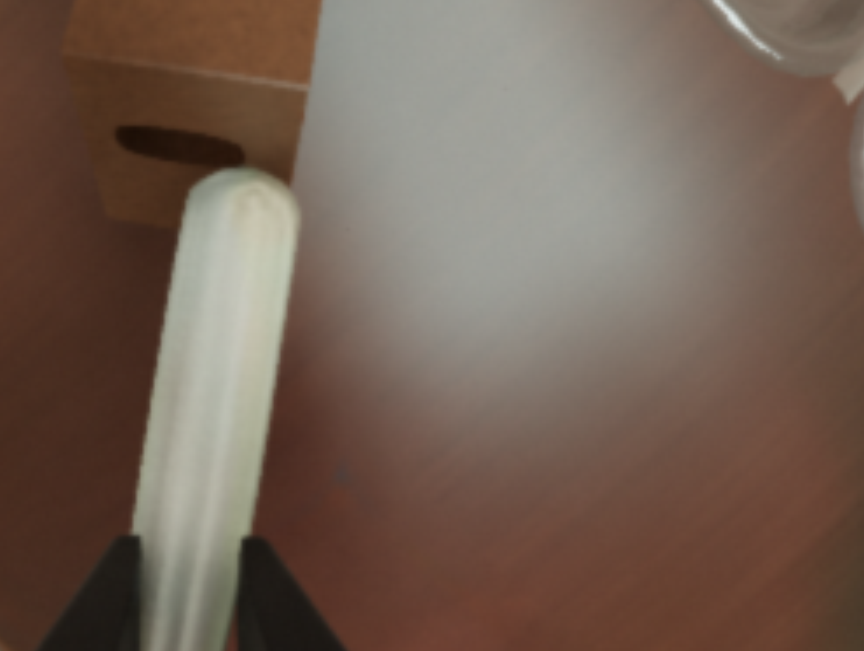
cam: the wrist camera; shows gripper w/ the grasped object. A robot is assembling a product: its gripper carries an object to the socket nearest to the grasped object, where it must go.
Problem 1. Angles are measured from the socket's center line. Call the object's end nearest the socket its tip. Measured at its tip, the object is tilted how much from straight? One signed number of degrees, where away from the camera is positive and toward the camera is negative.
+11°
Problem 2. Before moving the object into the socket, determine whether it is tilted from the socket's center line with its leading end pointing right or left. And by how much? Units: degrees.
0°
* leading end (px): (249, 173)
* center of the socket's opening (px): (179, 147)
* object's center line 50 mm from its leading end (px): (195, 484)
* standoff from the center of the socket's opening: 1 mm
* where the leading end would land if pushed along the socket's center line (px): (250, 166)
